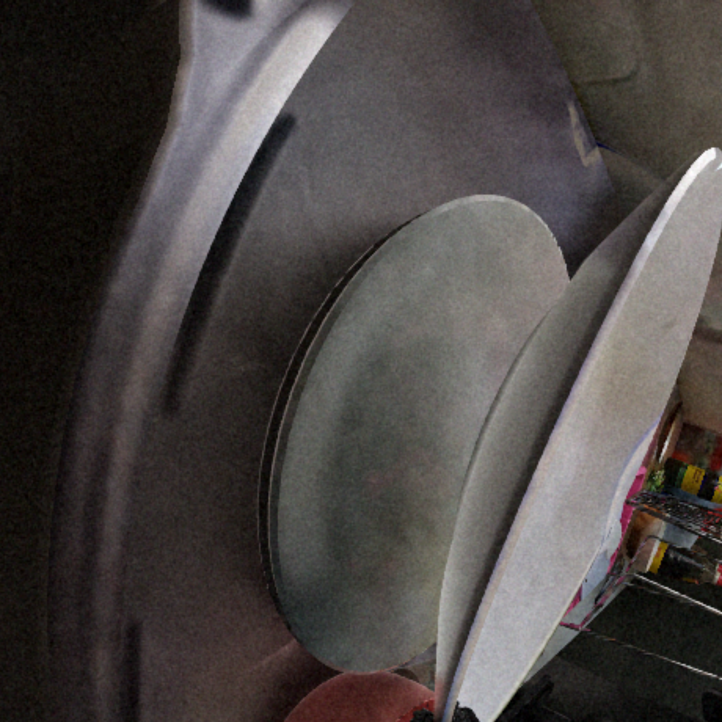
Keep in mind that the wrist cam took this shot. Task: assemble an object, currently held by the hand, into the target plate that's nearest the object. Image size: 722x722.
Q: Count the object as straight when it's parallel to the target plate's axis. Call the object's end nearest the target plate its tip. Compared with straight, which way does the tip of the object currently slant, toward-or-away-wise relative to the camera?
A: Toward the camera

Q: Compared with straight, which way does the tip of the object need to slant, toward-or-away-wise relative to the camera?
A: Away from the camera

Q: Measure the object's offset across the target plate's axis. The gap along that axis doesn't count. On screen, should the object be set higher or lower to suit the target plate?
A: lower

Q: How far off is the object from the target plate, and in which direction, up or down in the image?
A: 14.6 mm up

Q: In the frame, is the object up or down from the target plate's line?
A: It's up from the line in the frame.

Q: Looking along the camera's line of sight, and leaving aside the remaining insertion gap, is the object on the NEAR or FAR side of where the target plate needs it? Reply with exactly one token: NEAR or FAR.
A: NEAR

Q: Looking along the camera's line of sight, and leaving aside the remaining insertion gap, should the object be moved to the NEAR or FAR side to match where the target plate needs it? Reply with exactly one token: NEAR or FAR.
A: FAR

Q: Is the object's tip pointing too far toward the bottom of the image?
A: No
